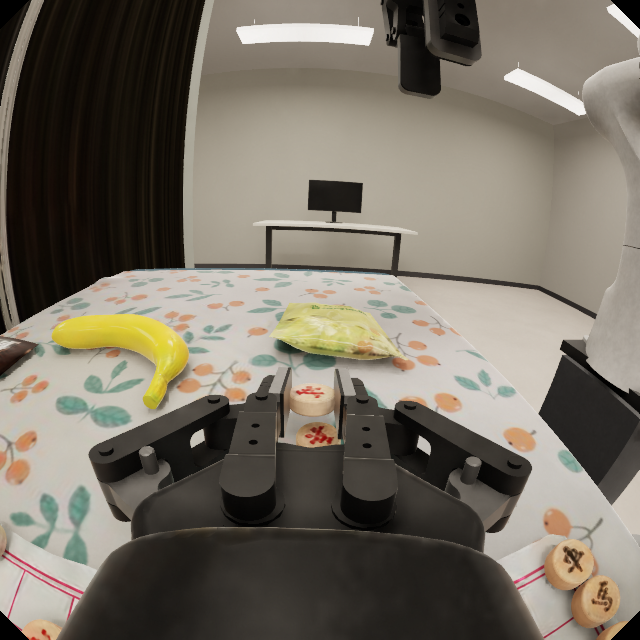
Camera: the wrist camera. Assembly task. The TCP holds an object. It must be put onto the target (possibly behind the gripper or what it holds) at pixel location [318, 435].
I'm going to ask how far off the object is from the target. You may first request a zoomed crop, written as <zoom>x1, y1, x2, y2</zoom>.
<zoom>240, 360, 360, 480</zoom>
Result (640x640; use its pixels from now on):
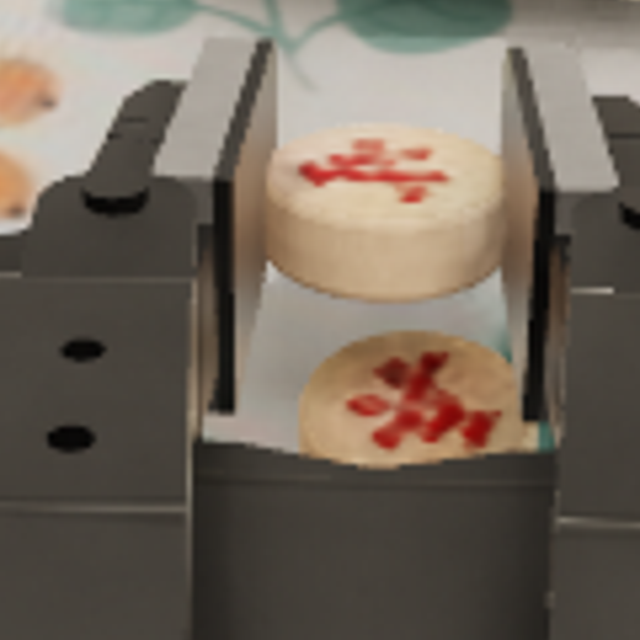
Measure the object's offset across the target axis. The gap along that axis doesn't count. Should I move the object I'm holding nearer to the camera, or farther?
I should move it nearer.
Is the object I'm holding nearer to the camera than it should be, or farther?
It's farther than it should be.
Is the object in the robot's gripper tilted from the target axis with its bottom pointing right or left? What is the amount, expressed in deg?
right, 1 degree
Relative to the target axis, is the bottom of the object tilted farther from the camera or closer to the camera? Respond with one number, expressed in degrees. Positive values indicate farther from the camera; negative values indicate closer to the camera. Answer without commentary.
-12
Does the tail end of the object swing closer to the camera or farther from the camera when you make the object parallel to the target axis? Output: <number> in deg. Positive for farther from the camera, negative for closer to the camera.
-12
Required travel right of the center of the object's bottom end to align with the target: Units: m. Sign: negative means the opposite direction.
0.0042
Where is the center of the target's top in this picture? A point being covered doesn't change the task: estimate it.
(419, 400)
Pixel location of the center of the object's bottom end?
(384, 251)
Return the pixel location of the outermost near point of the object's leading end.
(379, 308)
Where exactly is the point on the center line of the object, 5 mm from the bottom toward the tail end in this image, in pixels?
(385, 206)
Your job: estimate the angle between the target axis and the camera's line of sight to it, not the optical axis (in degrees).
47 degrees
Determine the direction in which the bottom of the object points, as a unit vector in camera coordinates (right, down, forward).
[-0.03, 0.99, 0.16]
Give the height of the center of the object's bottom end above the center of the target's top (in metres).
0.0159 m
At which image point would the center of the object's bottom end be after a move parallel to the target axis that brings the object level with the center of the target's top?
(380, 367)
